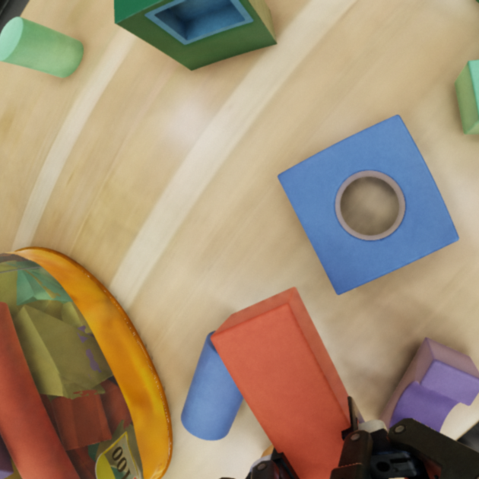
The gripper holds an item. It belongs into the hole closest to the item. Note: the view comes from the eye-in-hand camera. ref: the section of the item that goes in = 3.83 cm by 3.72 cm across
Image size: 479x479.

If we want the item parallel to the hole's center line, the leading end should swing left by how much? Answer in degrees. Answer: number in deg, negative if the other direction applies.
-15
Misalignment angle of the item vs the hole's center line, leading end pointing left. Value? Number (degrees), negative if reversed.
+15
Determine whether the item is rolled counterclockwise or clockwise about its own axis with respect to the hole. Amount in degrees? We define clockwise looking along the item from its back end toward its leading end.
8° clockwise
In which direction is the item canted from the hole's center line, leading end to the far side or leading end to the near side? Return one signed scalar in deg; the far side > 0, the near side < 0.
+4
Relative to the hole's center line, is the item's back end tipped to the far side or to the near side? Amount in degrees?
4° to the near side
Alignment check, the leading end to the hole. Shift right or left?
Left
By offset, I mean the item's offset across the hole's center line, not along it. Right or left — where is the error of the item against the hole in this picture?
Right
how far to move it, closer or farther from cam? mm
farther, 22.3 mm
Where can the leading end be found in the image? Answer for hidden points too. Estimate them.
(255, 309)
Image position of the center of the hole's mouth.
(201, 16)
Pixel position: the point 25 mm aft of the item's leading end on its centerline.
(279, 356)
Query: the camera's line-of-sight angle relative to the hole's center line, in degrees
56
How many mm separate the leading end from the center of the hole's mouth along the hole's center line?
160.4 mm
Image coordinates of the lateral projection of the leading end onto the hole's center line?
(249, 300)
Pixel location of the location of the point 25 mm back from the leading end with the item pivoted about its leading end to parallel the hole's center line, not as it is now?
(265, 359)
